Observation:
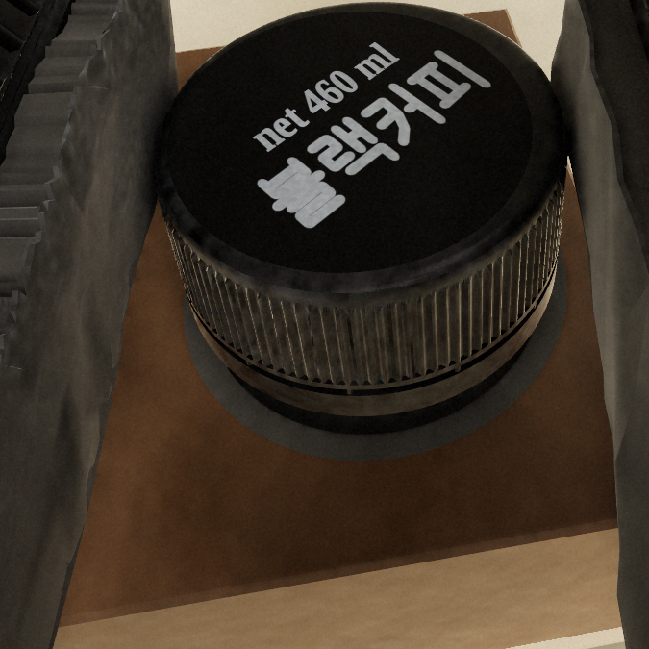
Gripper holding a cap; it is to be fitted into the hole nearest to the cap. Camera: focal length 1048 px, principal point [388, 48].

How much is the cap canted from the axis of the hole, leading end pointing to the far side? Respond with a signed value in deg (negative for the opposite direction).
1
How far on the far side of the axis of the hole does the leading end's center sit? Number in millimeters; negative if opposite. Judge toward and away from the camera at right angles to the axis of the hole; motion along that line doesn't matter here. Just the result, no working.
-7.7
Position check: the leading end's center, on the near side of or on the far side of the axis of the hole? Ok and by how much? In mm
7.7 mm to the near side
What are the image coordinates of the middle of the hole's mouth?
[376, 281]
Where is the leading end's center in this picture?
[372, 250]
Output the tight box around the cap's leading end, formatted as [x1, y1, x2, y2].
[186, 122, 556, 418]
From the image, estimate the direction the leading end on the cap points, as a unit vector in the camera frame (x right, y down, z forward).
[0.04, 0.76, 0.65]
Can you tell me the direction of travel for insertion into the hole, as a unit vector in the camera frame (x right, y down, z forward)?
[0.05, 0.77, 0.64]
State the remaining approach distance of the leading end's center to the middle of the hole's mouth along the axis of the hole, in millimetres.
15.3 mm
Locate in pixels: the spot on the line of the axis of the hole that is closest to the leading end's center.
[368, 197]
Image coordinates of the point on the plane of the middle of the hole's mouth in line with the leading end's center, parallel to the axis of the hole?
[379, 333]
